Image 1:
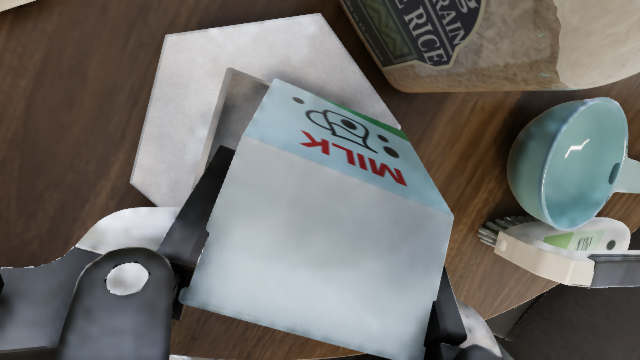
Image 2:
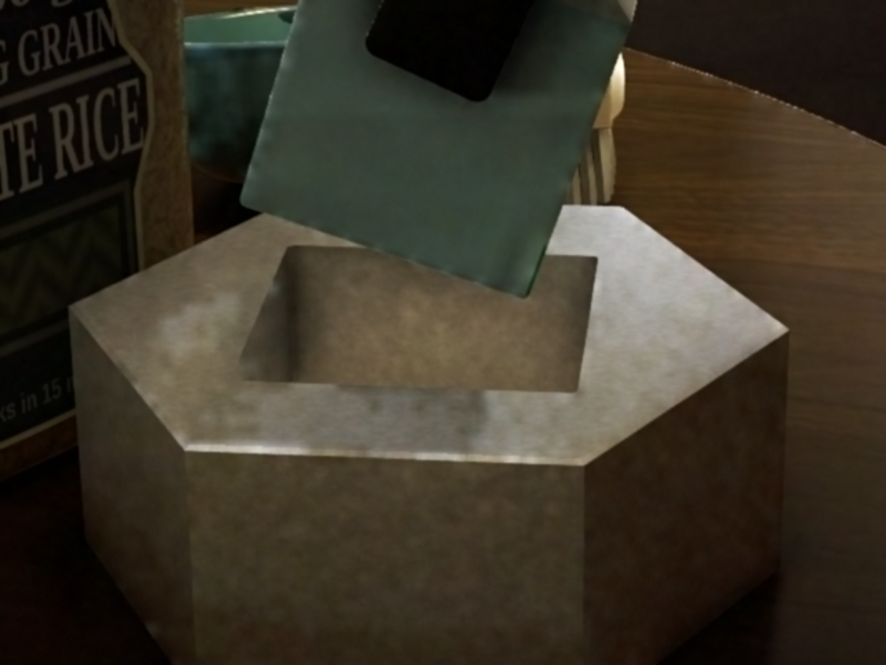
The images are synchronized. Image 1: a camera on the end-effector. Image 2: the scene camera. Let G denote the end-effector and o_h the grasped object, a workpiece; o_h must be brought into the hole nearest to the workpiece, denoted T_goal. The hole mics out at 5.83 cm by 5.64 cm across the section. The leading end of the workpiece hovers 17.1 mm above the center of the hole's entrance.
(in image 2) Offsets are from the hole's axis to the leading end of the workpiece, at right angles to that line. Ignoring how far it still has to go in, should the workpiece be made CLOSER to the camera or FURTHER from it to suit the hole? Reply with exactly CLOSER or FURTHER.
CLOSER
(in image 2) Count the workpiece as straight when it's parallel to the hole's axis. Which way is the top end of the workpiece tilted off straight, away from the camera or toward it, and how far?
Toward the camera, 8 degrees
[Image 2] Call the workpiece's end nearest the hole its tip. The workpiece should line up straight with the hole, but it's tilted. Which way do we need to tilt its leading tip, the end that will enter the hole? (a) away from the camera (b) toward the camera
b
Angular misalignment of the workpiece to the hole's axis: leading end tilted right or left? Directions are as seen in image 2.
Left
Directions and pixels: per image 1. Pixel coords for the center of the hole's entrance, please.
(273, 153)
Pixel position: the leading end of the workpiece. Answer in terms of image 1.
(315, 160)
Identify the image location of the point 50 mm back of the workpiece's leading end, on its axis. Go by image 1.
(312, 247)
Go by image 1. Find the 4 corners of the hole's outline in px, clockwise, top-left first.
(226, 65), (354, 114), (312, 225), (190, 192)
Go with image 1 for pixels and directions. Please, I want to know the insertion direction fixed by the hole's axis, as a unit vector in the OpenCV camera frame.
[-0.19, -0.26, 0.95]
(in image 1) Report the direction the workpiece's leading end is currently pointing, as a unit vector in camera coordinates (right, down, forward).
[0.01, -0.51, 0.86]
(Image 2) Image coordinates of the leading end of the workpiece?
(404, 187)
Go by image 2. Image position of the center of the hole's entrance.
(423, 314)
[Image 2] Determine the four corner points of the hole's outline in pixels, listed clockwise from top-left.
(287, 245), (599, 254), (577, 393), (229, 381)
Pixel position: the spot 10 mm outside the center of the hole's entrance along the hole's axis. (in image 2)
(422, 260)
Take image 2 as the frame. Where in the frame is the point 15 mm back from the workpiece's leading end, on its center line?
(430, 113)
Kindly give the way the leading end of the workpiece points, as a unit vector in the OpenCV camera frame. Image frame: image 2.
[-0.29, 0.82, 0.50]
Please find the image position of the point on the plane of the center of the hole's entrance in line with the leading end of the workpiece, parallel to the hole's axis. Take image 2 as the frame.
(406, 278)
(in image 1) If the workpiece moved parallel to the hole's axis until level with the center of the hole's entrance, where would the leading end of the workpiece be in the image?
(309, 153)
